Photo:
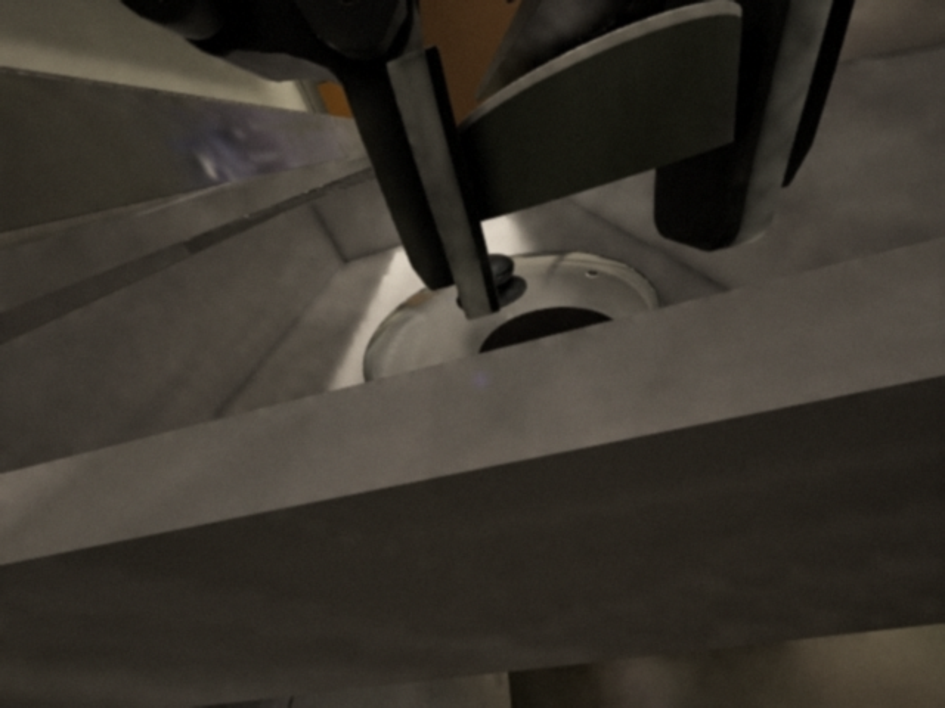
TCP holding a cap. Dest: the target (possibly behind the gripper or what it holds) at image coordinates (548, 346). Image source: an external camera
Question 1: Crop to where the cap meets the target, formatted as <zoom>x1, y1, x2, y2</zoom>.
<zoom>430, 70, 900, 540</zoom>
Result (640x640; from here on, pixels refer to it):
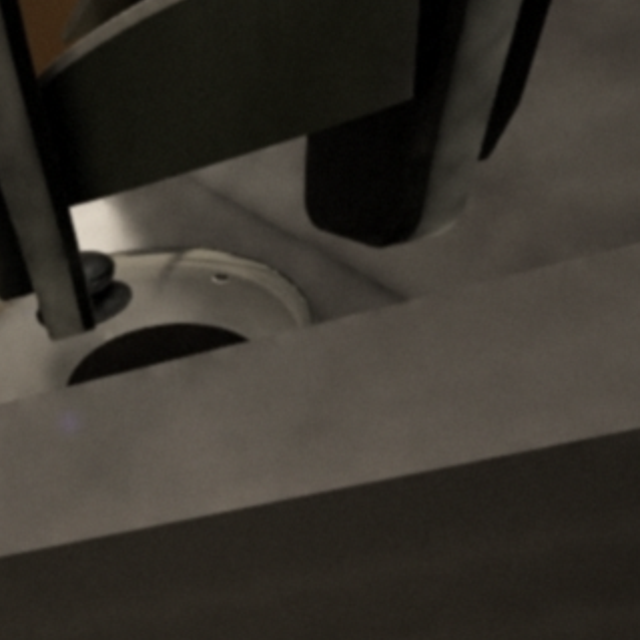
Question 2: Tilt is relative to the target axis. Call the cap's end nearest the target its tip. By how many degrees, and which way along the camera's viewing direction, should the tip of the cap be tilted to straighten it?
11° away from the camera
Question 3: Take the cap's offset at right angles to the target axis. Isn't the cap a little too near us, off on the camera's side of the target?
Yes
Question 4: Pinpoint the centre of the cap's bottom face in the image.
(205, 161)
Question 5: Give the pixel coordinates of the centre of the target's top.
(161, 377)
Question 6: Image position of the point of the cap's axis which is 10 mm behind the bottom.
(194, 69)
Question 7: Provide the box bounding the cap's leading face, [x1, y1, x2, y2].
[58, 97, 412, 209]
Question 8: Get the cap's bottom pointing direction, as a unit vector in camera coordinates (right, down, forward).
[0.28, 0.86, 0.41]
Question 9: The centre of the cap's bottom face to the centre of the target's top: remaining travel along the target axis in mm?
37.6 mm
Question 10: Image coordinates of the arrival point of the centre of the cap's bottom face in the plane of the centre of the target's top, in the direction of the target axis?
(214, 382)
